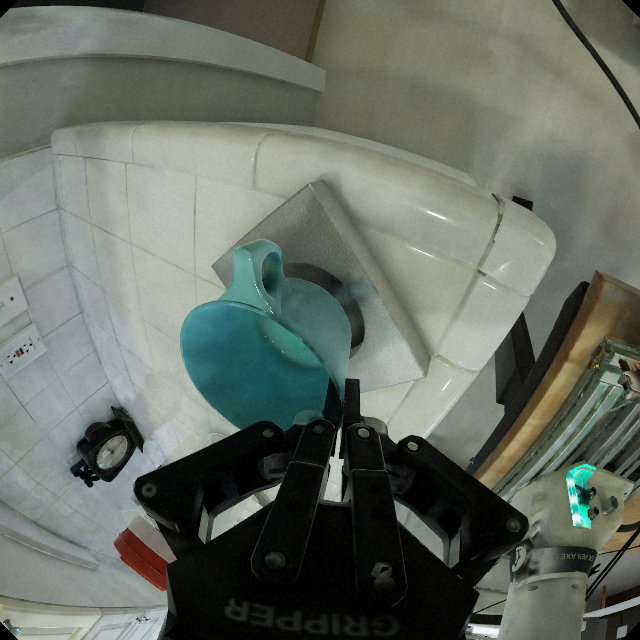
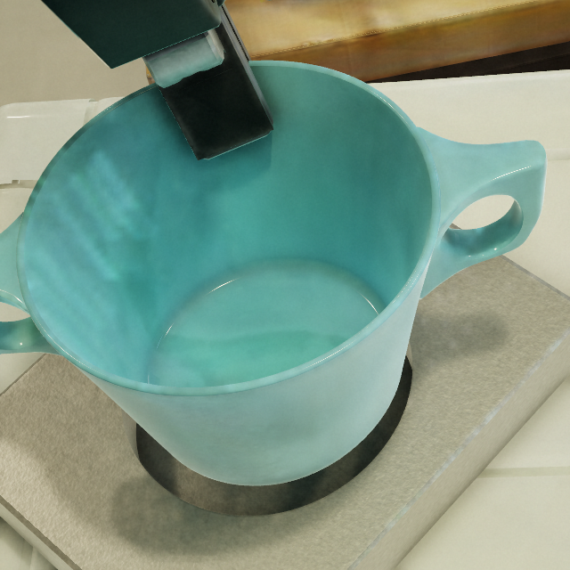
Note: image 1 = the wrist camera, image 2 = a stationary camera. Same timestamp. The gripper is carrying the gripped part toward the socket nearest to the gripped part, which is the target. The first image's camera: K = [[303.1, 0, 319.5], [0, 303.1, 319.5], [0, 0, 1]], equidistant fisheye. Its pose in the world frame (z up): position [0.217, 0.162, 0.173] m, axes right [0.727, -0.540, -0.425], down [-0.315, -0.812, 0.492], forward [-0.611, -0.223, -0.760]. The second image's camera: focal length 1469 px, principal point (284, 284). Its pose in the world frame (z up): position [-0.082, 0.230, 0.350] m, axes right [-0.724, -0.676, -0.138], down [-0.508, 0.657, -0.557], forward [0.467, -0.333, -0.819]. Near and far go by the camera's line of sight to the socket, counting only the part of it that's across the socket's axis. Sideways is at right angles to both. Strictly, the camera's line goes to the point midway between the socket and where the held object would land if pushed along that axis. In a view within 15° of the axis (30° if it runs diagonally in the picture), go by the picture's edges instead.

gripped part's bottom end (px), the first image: (302, 323)
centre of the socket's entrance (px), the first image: (308, 318)
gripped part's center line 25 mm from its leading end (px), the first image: (285, 345)
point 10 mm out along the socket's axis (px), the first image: (301, 325)
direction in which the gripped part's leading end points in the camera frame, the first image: [0.36, -0.51, 0.78]
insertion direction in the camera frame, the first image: [0.43, -0.49, 0.76]
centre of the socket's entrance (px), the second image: (266, 378)
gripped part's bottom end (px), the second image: (275, 374)
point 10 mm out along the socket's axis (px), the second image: (260, 358)
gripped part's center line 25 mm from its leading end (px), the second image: (259, 316)
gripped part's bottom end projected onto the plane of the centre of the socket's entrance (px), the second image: (277, 383)
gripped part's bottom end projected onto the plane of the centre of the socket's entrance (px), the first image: (305, 320)

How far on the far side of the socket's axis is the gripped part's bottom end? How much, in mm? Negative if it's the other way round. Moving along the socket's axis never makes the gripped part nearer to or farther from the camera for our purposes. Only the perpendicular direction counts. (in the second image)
-2.4

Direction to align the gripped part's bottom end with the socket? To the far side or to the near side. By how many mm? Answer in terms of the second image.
2.4 mm to the far side

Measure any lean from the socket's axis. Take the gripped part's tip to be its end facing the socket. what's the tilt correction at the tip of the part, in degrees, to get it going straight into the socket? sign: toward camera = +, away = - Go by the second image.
-4.0°

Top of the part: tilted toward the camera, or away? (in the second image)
Away

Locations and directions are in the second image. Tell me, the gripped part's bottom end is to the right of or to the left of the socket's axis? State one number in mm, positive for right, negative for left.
2.5

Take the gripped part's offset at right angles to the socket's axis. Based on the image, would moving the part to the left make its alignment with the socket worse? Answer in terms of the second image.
No
